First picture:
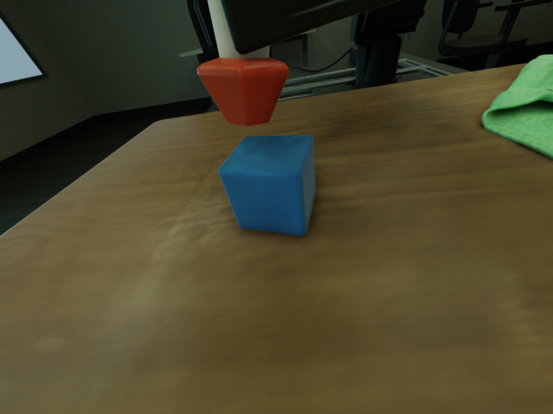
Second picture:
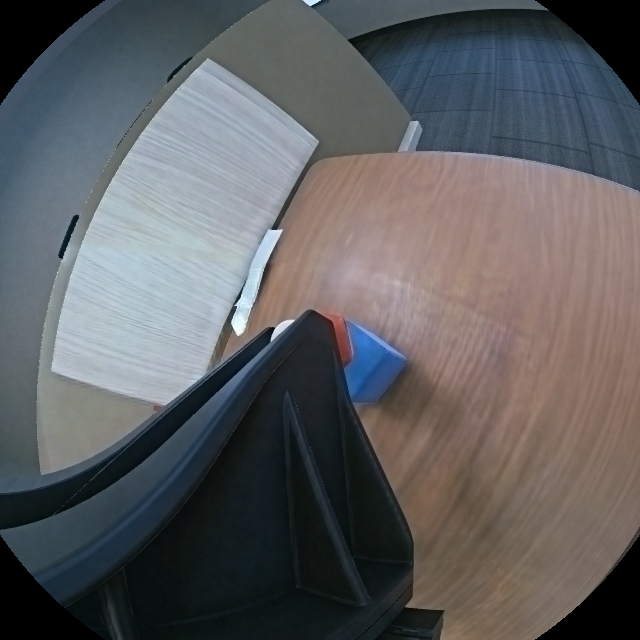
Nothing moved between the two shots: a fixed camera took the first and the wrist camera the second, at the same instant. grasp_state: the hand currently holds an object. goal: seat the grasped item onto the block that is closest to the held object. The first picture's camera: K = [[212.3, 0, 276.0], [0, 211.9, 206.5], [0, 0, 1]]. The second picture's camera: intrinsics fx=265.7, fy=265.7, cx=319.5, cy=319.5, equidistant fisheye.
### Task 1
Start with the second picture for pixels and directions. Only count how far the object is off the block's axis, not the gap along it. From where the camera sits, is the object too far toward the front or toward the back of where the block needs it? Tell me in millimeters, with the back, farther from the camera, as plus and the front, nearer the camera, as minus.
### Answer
-1.4 mm
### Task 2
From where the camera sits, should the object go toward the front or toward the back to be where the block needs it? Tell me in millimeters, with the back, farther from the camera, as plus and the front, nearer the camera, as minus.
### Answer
+1.4 mm
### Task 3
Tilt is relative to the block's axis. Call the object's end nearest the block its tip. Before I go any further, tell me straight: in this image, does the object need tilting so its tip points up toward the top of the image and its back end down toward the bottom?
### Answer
No
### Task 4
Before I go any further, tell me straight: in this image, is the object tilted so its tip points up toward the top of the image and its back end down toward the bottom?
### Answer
Yes
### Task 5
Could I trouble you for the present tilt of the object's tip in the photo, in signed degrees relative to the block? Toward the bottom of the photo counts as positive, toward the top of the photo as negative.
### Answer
-9°
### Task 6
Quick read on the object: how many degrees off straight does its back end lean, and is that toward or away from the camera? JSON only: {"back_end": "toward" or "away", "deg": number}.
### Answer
{"back_end": "toward", "deg": 5}
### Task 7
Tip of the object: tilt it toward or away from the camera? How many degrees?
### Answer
Toward, 5°
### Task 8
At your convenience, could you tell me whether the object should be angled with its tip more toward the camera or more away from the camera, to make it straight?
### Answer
Toward
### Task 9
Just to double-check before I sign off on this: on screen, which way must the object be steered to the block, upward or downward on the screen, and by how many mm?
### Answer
Downward, 4.3 mm
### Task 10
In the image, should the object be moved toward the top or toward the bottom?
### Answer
Bottom
